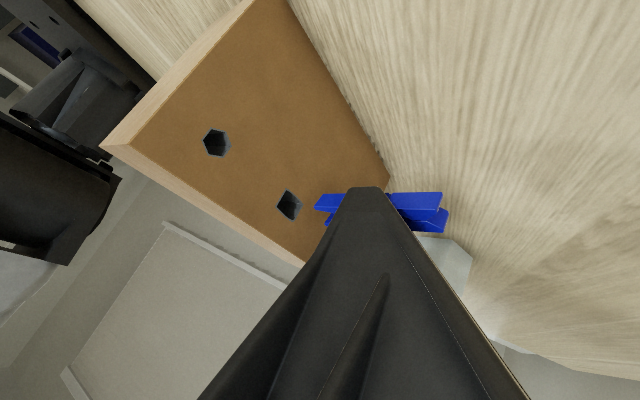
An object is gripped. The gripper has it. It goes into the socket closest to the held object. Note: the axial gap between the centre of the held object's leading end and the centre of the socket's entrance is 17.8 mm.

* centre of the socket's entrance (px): (289, 205)
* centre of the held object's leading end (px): (323, 210)
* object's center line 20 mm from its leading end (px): (367, 210)
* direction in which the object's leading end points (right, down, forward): [-0.75, 0.01, 0.67]
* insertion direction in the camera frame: [-0.72, -0.13, 0.68]
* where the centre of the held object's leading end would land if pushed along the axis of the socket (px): (294, 203)
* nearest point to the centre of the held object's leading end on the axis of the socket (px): (319, 212)
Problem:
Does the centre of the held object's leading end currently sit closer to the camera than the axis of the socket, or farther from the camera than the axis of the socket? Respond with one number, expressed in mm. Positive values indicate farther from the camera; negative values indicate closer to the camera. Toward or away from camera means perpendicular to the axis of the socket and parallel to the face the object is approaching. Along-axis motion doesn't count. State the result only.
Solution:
2.3
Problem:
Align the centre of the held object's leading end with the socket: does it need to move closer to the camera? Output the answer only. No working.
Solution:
yes
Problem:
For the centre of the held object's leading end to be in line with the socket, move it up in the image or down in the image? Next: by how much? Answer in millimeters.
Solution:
1.2 mm down
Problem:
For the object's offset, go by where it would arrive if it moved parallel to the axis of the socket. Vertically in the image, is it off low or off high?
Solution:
High
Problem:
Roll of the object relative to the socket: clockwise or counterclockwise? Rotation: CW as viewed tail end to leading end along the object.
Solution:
clockwise
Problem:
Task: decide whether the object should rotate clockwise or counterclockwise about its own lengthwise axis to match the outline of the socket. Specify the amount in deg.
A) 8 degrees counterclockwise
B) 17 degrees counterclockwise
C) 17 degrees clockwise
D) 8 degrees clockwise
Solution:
B
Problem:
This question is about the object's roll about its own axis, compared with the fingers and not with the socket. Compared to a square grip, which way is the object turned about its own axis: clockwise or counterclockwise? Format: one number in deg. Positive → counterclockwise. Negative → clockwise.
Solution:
-17
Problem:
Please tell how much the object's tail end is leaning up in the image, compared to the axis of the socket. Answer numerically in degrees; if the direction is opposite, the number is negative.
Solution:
8
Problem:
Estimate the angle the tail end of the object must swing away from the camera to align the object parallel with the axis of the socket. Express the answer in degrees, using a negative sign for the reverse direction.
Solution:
0
